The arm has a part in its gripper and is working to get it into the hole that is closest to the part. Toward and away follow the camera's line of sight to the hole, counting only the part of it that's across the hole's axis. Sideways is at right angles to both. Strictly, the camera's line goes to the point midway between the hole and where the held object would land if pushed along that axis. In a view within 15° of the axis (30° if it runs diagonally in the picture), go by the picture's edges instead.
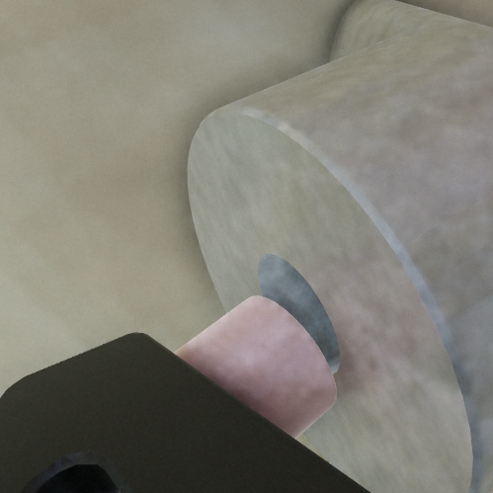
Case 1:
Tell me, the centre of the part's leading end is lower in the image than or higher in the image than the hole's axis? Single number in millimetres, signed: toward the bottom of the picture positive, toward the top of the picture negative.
2.7
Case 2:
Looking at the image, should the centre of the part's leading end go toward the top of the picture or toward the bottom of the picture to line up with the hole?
up
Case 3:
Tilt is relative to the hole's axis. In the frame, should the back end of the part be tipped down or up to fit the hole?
up
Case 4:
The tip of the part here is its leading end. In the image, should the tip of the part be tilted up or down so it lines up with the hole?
down
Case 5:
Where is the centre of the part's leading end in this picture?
(291, 348)
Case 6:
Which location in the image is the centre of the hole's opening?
(296, 314)
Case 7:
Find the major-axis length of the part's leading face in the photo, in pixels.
136 px
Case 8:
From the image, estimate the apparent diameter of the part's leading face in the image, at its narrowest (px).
46 px
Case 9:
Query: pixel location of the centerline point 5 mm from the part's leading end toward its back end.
(254, 378)
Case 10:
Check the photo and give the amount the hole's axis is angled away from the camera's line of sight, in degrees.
68°
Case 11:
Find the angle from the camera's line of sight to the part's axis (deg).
70°
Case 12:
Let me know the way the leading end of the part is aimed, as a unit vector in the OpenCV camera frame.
[0.78, -0.48, 0.40]
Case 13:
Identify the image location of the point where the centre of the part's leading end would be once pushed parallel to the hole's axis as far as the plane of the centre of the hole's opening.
(310, 336)
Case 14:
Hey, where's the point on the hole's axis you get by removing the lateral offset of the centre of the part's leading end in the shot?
(276, 325)
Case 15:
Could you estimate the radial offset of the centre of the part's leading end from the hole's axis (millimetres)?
2.7 mm
